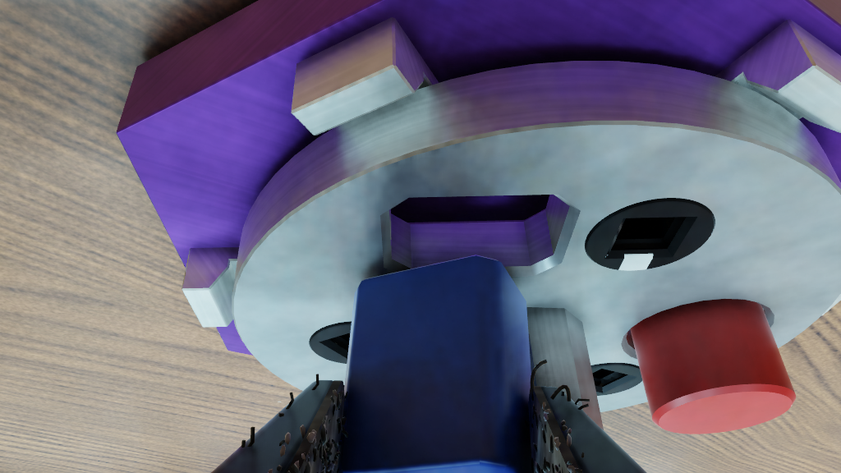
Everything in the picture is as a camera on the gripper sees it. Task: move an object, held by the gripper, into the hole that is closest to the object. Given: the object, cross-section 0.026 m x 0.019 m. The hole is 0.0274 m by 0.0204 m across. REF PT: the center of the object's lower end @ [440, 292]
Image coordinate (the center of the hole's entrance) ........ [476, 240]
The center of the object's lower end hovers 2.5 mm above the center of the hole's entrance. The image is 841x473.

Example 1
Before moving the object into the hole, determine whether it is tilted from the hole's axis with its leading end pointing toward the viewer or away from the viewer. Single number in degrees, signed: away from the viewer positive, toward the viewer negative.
1
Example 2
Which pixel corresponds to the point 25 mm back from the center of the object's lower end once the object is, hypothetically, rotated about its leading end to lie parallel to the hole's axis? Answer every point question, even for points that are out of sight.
[449, 439]
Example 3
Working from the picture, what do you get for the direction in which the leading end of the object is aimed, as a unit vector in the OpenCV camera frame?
[0.04, -0.82, 0.58]
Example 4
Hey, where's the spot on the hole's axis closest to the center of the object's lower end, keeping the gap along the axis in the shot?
[478, 254]
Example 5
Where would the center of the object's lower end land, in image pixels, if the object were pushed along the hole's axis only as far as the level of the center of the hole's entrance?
[439, 279]
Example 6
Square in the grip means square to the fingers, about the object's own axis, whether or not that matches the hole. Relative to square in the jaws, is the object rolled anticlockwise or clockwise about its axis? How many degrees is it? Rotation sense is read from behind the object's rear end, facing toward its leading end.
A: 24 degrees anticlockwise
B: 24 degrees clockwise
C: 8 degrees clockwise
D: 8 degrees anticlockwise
A
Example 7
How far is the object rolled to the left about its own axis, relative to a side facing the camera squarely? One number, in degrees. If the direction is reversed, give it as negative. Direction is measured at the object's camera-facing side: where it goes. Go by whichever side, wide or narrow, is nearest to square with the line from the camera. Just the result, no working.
24
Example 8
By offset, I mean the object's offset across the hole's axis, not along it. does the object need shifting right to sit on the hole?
yes
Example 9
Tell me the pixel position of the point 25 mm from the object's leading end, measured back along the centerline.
[437, 438]
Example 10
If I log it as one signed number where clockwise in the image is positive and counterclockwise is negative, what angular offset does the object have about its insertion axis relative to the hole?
-25°
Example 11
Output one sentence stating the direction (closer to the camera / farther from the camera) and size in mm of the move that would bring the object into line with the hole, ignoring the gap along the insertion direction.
Move it 11 mm closer to the camera.
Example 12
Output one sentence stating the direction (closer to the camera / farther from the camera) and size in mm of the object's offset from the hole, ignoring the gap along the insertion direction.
The object is 11 mm farther from the camera.
